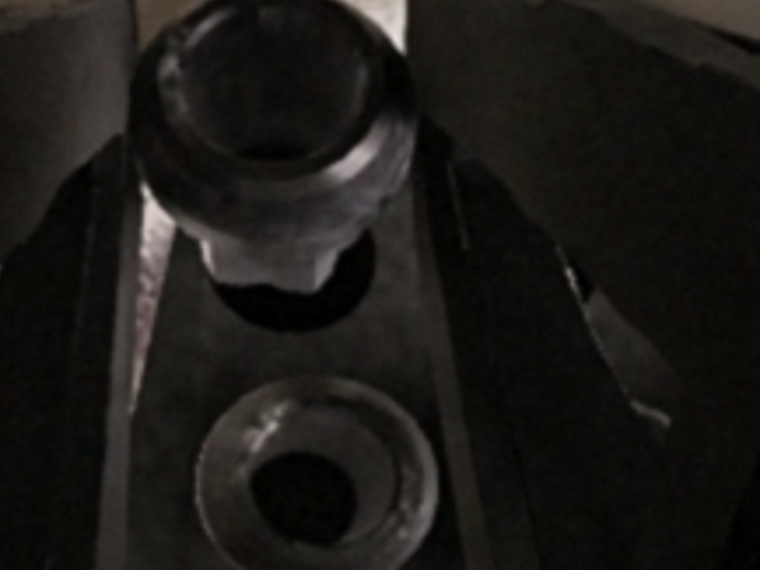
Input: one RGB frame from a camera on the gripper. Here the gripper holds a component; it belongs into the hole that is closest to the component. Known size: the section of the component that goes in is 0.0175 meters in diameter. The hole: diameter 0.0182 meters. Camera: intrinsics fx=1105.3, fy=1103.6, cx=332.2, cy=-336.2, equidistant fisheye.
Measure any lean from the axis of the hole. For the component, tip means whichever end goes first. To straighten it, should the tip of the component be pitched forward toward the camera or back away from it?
The tip should be pitched forward toward the camera.

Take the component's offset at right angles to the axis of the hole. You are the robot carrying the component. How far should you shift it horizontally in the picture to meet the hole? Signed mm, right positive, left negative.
+2.5 mm

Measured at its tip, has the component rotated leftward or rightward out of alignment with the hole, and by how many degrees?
Rightward, 4°

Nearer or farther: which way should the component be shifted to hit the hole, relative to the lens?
Farther

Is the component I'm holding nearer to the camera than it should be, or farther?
It's nearer than it should be.

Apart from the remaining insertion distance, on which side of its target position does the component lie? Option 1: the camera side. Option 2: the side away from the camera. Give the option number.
1
